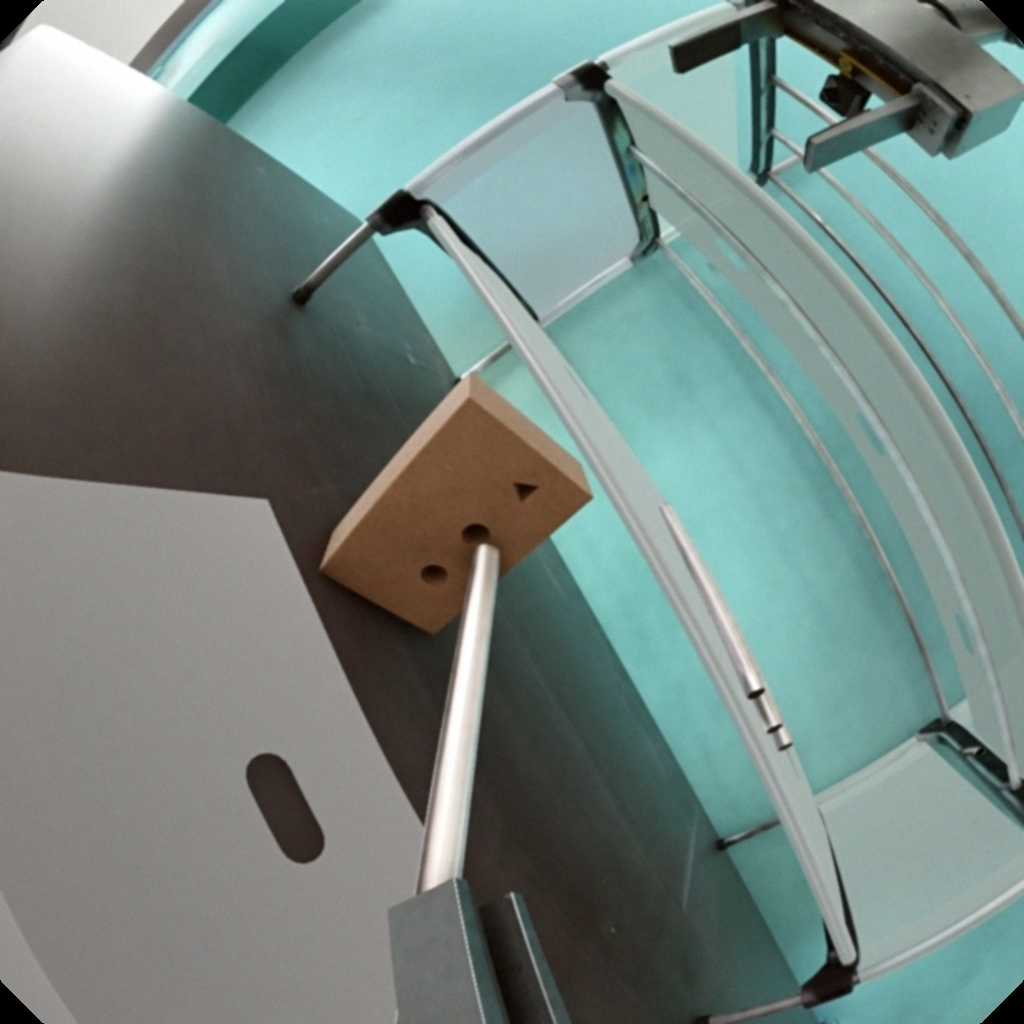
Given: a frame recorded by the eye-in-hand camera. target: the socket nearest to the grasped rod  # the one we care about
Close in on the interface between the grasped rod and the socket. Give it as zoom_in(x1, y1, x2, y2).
zoom_in(390, 490, 520, 620)
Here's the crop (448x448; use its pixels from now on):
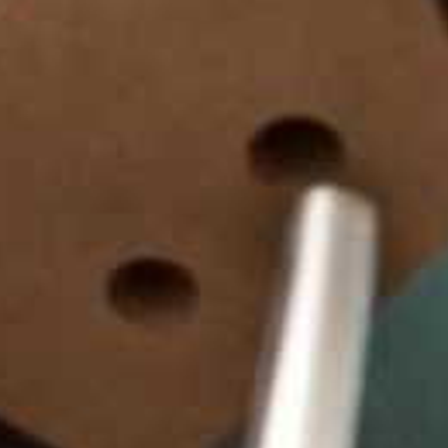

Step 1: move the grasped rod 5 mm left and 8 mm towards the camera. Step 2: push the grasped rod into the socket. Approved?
No. Tilt the grasped rod's tail end 7° right, pivoting on its leading end. Then make that move, and guide it straight in.

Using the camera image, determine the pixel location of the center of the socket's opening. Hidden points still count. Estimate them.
(296, 157)

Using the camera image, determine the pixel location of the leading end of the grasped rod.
(334, 223)

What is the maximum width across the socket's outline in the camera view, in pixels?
102

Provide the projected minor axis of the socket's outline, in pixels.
80

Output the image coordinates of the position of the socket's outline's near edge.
(295, 116)

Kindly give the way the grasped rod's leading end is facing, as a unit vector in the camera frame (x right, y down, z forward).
[0.06, -0.58, 0.81]

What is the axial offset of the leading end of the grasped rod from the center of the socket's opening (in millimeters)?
4

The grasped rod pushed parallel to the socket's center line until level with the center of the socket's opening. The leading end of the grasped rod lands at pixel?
(333, 205)

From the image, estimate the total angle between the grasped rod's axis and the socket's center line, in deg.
7

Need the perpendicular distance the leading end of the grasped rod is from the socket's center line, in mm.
9
